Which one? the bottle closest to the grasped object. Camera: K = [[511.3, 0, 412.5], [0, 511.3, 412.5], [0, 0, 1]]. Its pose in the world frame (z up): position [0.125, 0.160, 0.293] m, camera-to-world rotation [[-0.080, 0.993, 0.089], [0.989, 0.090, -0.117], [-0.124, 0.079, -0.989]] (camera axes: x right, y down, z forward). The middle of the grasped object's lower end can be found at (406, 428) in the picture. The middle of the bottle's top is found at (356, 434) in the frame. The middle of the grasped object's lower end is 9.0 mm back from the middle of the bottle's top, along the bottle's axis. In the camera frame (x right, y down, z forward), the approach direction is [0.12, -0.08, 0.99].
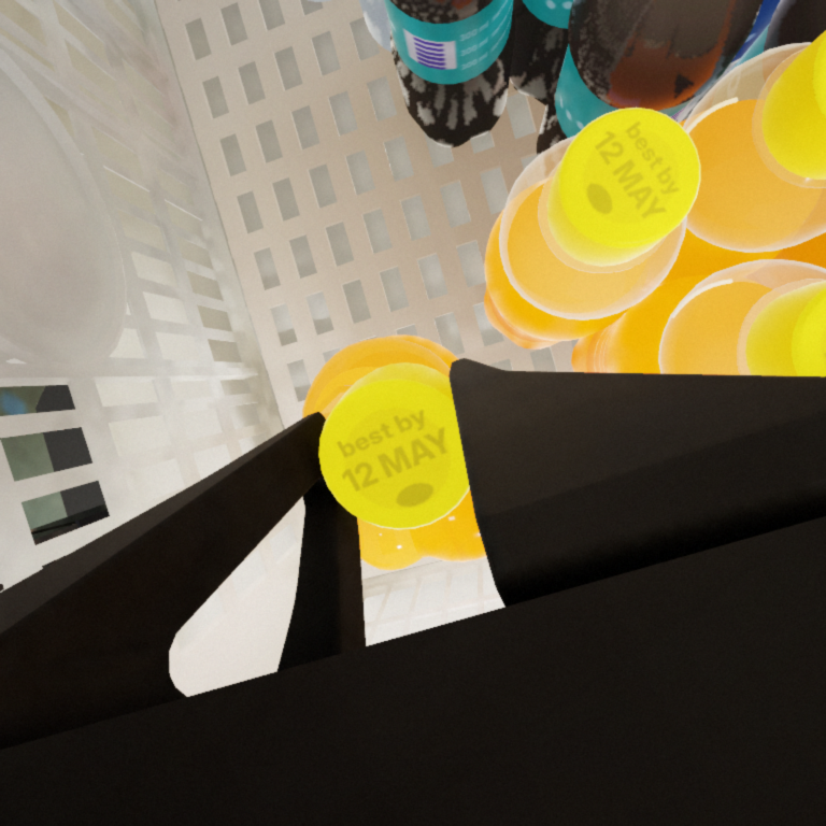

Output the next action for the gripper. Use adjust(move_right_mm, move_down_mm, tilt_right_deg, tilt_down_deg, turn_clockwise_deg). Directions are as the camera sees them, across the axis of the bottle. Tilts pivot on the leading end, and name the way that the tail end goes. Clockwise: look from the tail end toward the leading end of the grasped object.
adjust(-12.6, 2.3, -3, -10, 0)
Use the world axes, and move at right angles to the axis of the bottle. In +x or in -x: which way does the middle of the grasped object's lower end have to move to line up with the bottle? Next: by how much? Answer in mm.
3.4 mm +x
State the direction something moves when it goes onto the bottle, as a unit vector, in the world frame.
[0.00, 0.00, -1.00]
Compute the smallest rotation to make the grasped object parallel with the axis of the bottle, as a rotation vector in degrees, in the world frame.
[3, -9, 0]
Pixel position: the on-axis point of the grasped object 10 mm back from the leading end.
(401, 443)
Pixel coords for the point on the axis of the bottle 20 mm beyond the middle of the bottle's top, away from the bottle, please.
(332, 446)
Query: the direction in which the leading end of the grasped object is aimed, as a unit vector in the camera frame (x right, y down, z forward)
[0.08, -0.25, 0.97]
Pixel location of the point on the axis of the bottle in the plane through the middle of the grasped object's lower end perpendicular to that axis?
(346, 439)
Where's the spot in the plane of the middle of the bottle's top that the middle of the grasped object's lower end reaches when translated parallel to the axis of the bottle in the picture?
(411, 424)
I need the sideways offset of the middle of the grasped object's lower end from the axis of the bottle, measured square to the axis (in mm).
12.8
